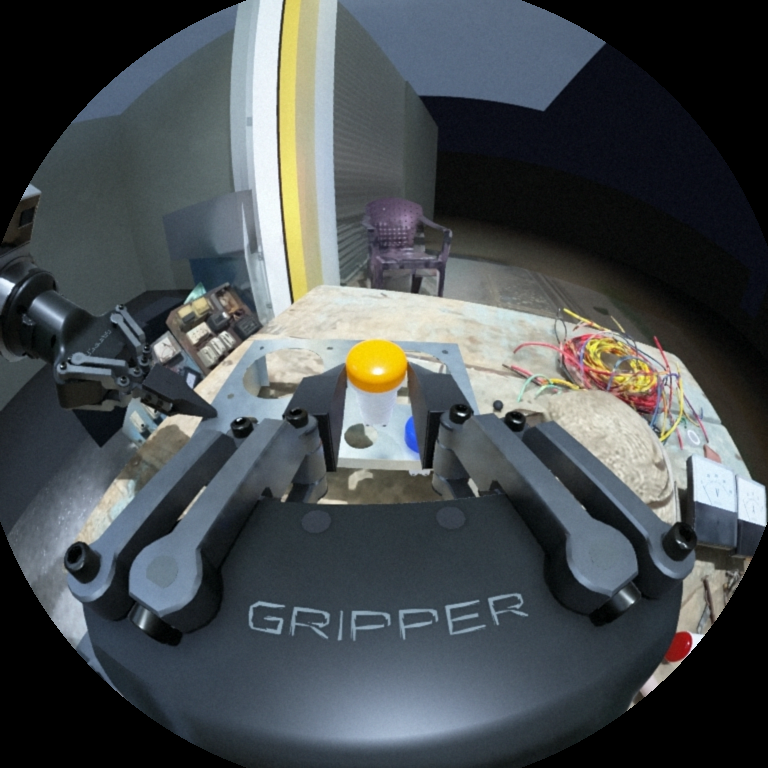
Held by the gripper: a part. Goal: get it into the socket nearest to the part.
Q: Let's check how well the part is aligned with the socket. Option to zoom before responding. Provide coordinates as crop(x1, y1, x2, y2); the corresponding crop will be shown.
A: crop(300, 290, 470, 460)
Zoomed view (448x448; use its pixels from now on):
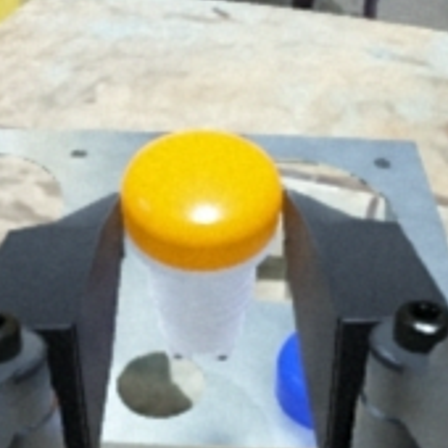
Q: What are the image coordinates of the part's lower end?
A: (200, 342)
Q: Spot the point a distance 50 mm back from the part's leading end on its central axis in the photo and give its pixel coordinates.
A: (201, 171)
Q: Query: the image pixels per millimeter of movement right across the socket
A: 4.2
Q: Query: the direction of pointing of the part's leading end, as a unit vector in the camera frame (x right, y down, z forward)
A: [-0.02, 0.66, 0.76]
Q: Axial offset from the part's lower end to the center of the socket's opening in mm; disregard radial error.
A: 20.2 mm
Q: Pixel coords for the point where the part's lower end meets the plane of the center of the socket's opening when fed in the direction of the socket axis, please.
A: (201, 400)
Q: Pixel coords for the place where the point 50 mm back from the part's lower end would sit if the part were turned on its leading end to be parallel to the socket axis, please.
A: (200, 141)
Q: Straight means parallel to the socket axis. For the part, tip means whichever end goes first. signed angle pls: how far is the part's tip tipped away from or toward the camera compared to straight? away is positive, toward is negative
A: +9°
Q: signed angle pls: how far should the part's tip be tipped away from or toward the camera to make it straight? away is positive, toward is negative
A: -9°
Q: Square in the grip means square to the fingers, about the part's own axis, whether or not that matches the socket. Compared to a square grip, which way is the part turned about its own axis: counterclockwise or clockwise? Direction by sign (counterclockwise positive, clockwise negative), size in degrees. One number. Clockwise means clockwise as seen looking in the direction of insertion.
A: -3
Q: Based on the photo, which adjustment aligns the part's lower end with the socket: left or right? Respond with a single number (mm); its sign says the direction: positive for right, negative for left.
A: -9.6
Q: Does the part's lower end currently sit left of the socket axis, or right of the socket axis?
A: right
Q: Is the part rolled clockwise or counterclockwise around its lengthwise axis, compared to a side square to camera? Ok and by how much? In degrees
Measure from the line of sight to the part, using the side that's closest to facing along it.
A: clockwise, 2°
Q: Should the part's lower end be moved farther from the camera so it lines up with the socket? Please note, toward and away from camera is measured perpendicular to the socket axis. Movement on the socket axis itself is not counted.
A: yes
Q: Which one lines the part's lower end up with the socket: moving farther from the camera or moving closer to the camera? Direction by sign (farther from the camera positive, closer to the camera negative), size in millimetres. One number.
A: 5.7
